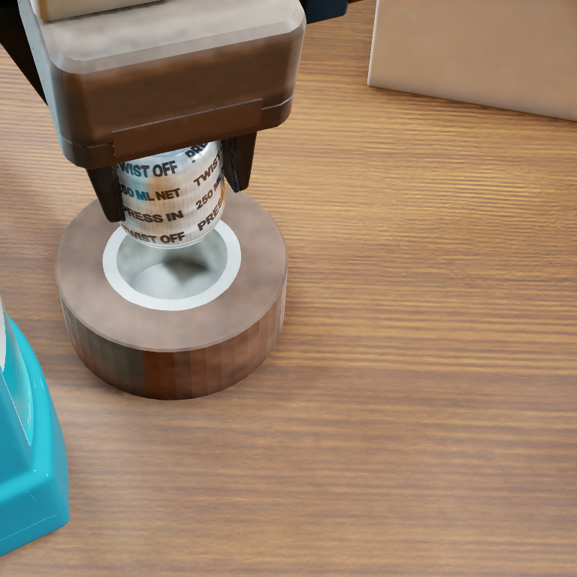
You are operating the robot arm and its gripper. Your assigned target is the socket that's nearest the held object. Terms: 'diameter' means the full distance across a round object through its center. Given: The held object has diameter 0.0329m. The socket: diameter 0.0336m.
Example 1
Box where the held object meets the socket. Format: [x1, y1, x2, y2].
[30, 100, 330, 400]
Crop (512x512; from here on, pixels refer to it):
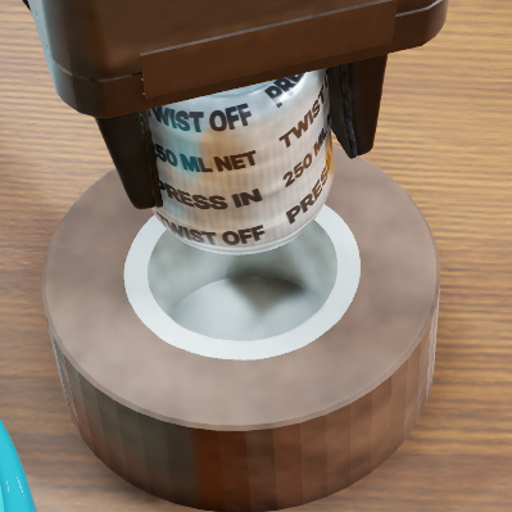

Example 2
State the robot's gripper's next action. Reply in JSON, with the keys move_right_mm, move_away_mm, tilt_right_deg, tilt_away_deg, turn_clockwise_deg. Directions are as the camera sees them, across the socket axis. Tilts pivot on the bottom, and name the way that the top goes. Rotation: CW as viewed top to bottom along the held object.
{"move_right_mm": -0.5, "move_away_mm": -5.6, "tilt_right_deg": 1, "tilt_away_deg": 6, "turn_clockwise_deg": 0}
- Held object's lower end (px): (240, 185)
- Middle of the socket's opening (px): (243, 266)
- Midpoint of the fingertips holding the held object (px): (239, 160)
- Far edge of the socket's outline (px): (238, 197)
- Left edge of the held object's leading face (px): (148, 192)
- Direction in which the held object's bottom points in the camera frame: [-0.04, 0.53, 0.84]
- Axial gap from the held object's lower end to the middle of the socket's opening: 14.9 mm
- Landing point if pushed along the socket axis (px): (244, 242)
